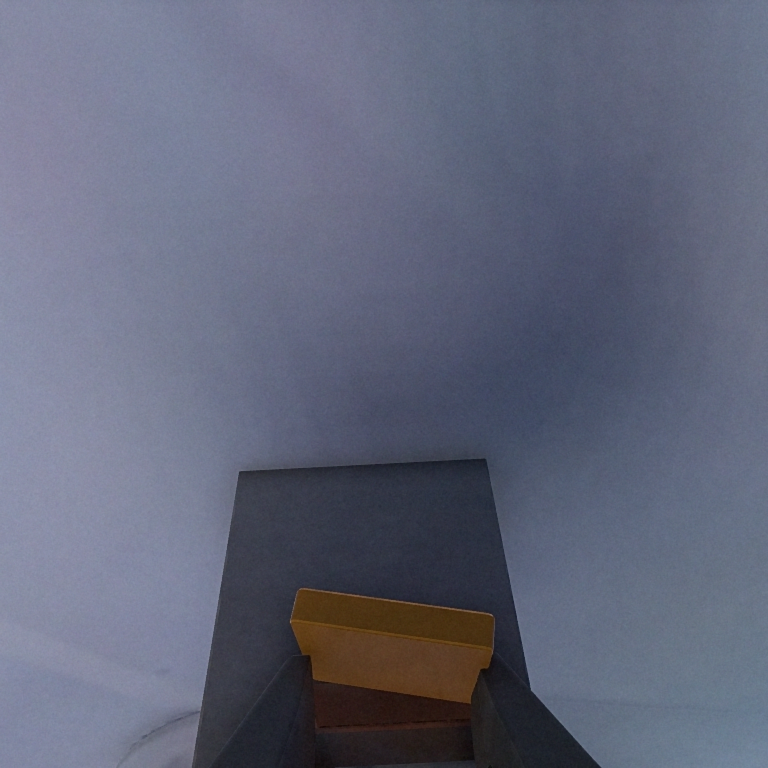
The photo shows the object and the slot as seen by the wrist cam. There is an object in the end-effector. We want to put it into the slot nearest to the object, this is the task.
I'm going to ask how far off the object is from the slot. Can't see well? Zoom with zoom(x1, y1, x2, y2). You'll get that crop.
zoom(220, 458, 530, 768)
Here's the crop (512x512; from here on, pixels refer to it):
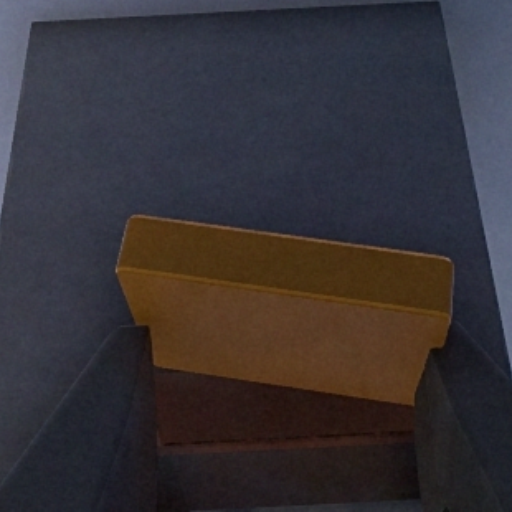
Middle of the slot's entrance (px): x=292, y=401
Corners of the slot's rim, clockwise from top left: x=145, y=373, x=436, y=358, x=447, y=431, x=142, y=447
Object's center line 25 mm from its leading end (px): x=284, y=267
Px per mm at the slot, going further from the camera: 10.5
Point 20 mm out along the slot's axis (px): x=286, y=292
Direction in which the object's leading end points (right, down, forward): [0.03, 0.62, 0.79]
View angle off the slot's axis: 24.5°
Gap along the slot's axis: 3.2 mm
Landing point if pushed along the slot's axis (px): x=291, y=377
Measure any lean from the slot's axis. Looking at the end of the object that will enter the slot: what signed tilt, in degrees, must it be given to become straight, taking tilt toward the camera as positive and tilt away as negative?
10.6°
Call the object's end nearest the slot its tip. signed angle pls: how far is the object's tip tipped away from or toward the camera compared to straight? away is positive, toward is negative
+10.6°
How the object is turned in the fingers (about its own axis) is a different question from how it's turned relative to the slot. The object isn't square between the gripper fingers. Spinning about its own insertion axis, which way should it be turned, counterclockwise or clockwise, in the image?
counterclockwise
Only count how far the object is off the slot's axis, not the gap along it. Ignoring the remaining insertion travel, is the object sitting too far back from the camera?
Yes.
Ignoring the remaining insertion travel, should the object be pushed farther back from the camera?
No.
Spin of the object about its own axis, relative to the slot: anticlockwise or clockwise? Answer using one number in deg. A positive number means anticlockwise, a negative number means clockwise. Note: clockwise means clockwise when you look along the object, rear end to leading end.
-11.0
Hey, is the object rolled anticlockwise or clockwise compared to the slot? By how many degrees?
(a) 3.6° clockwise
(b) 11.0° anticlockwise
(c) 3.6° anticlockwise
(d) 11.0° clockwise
d
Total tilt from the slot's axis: 10.6°
